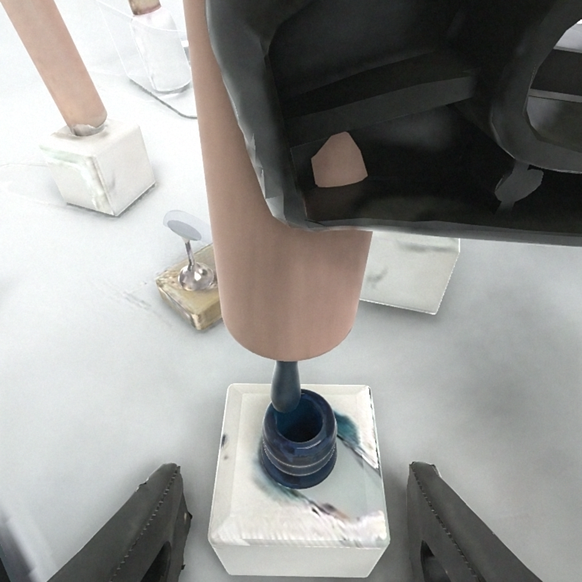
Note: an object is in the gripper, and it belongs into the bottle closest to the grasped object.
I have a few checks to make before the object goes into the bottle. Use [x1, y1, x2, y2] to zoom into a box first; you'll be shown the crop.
[190, 290, 380, 480]
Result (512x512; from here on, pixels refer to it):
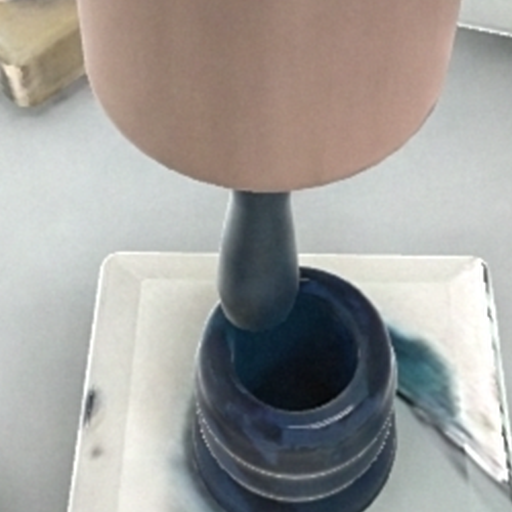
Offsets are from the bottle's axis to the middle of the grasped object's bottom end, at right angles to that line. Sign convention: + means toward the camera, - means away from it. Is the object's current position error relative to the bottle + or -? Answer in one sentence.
The error is -.
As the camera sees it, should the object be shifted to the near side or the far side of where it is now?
the near side
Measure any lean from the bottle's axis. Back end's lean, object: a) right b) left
a
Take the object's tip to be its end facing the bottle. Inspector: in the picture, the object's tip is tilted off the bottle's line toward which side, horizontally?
Left
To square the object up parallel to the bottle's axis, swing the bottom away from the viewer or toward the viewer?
Toward
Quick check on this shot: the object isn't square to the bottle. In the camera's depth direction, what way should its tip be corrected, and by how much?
Toward the camera, 2°
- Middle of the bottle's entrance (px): [295, 343]
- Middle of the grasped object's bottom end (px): [256, 305]
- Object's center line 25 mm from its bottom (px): [266, 39]
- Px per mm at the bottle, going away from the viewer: 15.9
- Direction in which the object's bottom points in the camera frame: [-0.03, 0.66, 0.75]
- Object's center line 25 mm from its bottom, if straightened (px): [246, 23]
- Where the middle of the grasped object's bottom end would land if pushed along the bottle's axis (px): [256, 314]
